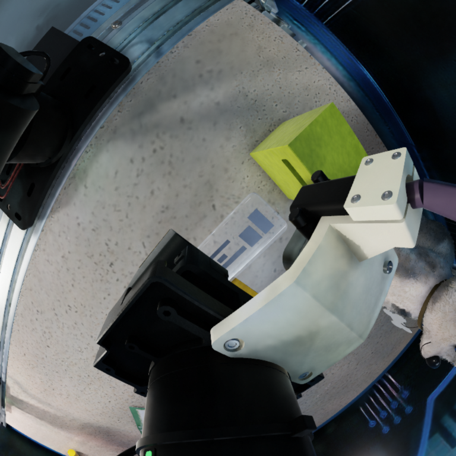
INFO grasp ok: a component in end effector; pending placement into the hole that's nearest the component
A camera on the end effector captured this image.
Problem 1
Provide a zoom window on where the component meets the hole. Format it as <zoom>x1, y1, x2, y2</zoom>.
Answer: <zoom>160, 100, 350, 290</zoom>
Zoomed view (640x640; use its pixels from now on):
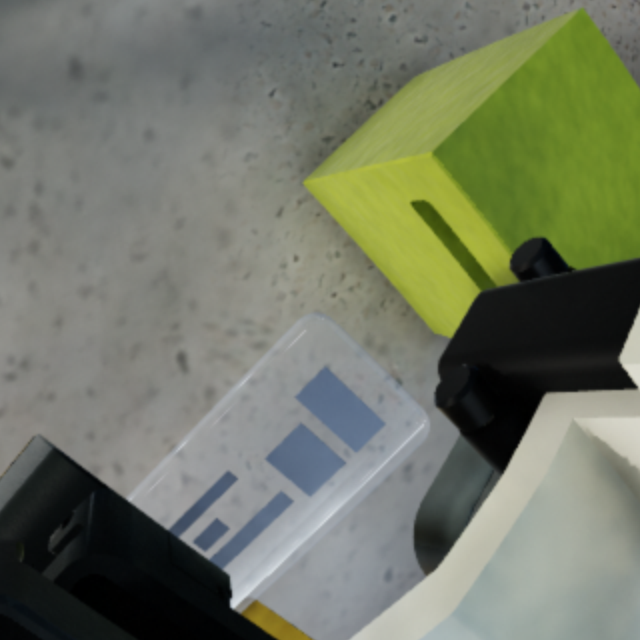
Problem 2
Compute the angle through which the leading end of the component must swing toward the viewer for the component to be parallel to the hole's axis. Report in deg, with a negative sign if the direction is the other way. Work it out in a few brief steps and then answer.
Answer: If it were straight, the component would be seen about 81° from end-on
It's seen about 92° from end-on
Its tail end leans 92 - 81 = 11° away from the viewer, so its leading end points toward the viewer
Final answer: -11
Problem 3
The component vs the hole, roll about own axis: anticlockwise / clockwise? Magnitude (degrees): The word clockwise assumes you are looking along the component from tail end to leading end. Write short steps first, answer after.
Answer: Across its leading end, its midline runs from (322, 309) to (432, 416)
Matched to the hole, that would run from (322, 309) to (432, 417)
So it's rolled about 1° clockwise
Final answer: 1 deg clockwise
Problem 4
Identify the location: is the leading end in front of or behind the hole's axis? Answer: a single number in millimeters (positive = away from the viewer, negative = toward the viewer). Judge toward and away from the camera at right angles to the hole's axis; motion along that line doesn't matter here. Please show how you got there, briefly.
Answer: Leading end at (380, 365), hole at (474, 270)
Gap along the axis ≈ 30.6 mm
Pushed straight in, it lands at (479, 262)
Its miss has a component of 8.8 px toward the viewer
Scale that way ≈ 1.5 px/mm
Offset = 8.8 / 1.5 = 5.9 mm
Final answer: -5.9
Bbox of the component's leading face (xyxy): [319, 305, 437, 422]
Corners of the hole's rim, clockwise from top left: (407, 201), (427, 199), (537, 340), (513, 333)
